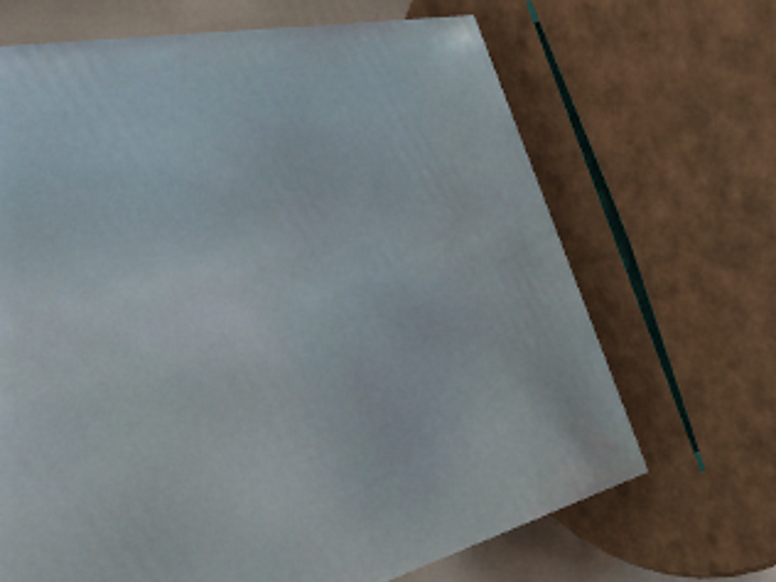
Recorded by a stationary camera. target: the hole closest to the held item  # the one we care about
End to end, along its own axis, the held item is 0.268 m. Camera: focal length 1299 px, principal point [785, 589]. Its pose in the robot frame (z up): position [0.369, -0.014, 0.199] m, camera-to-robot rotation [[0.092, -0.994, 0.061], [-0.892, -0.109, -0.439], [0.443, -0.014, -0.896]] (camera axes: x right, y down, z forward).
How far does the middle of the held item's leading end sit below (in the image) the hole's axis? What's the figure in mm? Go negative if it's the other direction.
-0.3

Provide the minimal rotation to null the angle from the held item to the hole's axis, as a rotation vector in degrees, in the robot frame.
[3, 2, 0]

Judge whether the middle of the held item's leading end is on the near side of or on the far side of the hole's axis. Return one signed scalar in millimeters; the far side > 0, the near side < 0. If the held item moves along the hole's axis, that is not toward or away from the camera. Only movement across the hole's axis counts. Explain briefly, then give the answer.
Leading end at [562, 251], hole at [622, 241]
Gap along the axis ≈ 11.2 mm
Pushed straight in, it lands at [633, 235]
Its miss has a component of 12.4 px to the near side
Scale that way ≈ 6.51 px/mm
Offset = 12.4 / 6.51 = 1.9 mm
=> -1.9

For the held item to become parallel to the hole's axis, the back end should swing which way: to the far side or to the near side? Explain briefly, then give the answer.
Leading end at [562, 251]
50 mm back along its center line: [86, 364]
If it were straight, that would be at [101, 350]
The difference has a component of 20.6 px to the far side
At about 6.04 px/mm, that's 20.6 / 6.04 = 3.4 mm
Its back end leans asin(3.4 / 50) = 4° that way, so its leading end points to the near side
=> Near side

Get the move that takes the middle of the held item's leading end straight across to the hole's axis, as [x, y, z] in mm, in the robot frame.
[-0.4, 0.7, -1.8]

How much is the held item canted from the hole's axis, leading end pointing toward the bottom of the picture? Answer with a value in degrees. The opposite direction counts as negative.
-1

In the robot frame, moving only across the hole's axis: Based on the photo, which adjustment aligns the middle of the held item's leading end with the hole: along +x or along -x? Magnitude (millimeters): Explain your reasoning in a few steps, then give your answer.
Move toward the bottom of the picture ≈ 0.3 mm, along [-0.90, -0.41, -0.17]
Move to the far side ≈ 1.9 mm, along [-0.02, 0.43, -0.90]
x: 0.3 × -0.9 + 1.9 × -0.02 = -0.3 mm
=> 0.3 mm -x
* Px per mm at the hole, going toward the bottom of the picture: 9.3
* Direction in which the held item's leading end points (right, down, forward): [0.63, -0.36, 0.69]
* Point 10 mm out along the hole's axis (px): [559, 255]
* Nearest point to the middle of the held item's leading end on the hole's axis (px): [551, 257]
